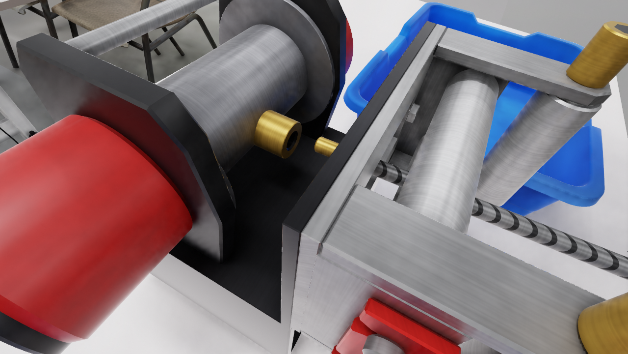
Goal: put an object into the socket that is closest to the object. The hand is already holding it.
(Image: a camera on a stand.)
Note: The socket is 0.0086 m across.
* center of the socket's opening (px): (292, 140)
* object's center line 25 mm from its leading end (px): (364, 162)
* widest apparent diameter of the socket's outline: 18 px
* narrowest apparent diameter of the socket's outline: 6 px
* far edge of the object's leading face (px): (319, 144)
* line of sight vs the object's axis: 73°
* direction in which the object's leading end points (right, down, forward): [-0.89, -0.39, 0.26]
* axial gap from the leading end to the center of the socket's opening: 12.6 mm
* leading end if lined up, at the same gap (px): (313, 150)
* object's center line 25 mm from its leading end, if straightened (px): (363, 164)
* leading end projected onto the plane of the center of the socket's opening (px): (295, 133)
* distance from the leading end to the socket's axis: 3.9 mm
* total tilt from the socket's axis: 3°
